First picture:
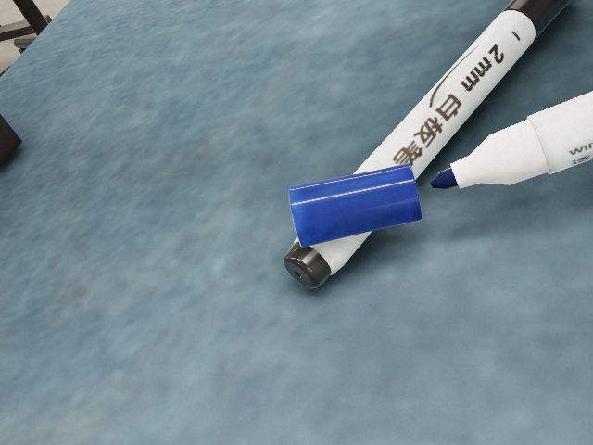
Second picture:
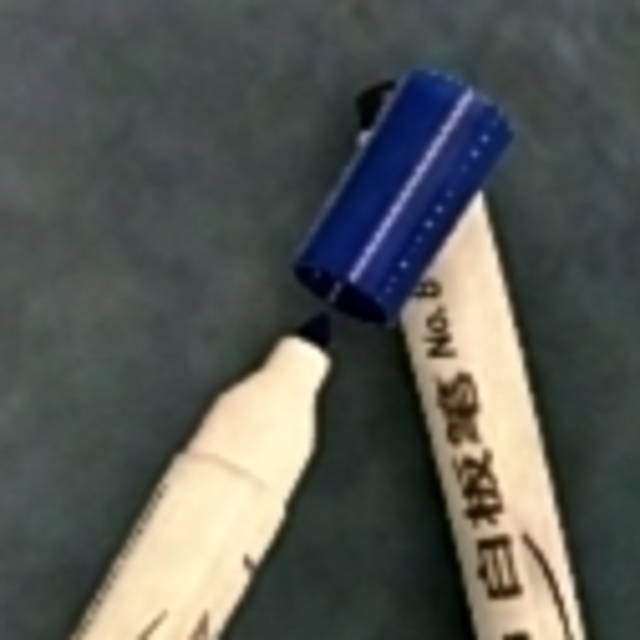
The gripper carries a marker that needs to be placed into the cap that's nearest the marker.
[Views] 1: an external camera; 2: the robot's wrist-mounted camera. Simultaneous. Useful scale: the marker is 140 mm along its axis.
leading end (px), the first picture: (431, 185)
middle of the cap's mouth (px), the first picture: (415, 191)
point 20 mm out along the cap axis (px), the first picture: (496, 174)
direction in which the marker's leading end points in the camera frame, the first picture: [-0.90, 0.34, 0.27]
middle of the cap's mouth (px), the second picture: (341, 295)
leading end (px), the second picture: (325, 316)
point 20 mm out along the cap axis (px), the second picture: (260, 426)
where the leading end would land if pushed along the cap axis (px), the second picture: (341, 291)
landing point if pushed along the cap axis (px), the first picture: (415, 188)
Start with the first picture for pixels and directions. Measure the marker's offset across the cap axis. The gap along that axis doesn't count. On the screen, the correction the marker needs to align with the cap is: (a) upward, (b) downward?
(b) downward
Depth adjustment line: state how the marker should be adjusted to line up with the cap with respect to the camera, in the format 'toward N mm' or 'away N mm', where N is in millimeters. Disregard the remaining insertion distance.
away 1.6 mm
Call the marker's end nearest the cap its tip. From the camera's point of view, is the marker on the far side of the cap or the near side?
The near side
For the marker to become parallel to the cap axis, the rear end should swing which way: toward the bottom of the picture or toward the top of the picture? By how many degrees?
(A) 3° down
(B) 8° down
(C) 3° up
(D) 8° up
B
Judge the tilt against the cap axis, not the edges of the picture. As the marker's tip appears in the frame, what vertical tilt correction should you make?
Tip tilted up
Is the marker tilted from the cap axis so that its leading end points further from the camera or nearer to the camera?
further
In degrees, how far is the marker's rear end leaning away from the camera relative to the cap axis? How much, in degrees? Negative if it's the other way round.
-9
